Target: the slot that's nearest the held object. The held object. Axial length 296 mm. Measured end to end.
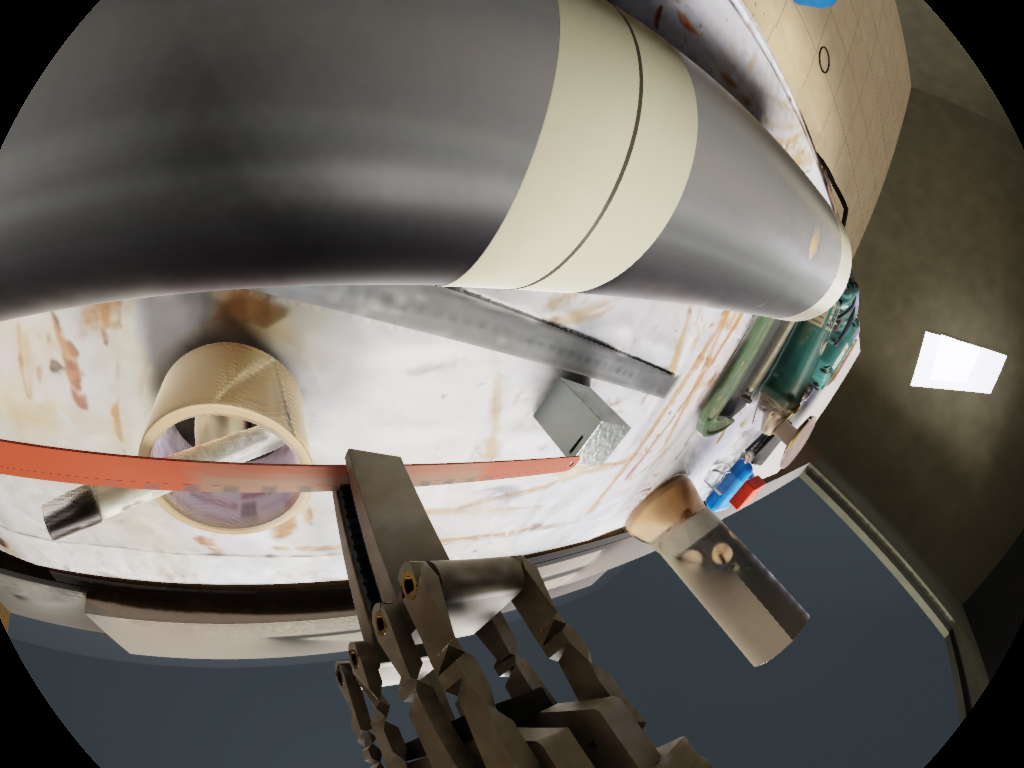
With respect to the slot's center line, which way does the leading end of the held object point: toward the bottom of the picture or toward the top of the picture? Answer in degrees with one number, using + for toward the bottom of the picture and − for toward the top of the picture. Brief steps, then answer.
Leading end at (576, 462)
50 mm back along its center line: (530, 467)
If it were straight, that would be at (520, 457)
The difference has a component of 8.1 px toward the bottom of the picture
At about 1.84 px/mm, that's 8.1 / 1.84 = 4.4 mm
Its rear end leans asin(4.4 / 50) = 5° that way, so its leading end points toward the top of the picture
So: -5

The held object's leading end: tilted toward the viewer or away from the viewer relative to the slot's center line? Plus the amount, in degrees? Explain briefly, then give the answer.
If it were straight, the held object would be seen about 38° from end-on
It's seen about 30° from end-on
Its rear end leans 38 - 30 = 8° toward the viewer, so its leading end points away from the viewer
So: 8° away

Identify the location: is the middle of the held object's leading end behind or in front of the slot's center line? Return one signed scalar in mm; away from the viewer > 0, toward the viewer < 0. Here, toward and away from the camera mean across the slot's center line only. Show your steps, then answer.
Leading end at (576, 462), slot at (576, 444)
Gap along the axis ≈ 6.0 mm
Pushed straight in, it lands at (582, 463)
Its miss has a component of 8.1 px toward the viewer
Scale that way ≈ 1.2 px/mm
Offset = 8.1 / 1.2 = 6.8 mm
So: -6.8
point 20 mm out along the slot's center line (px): (556, 441)
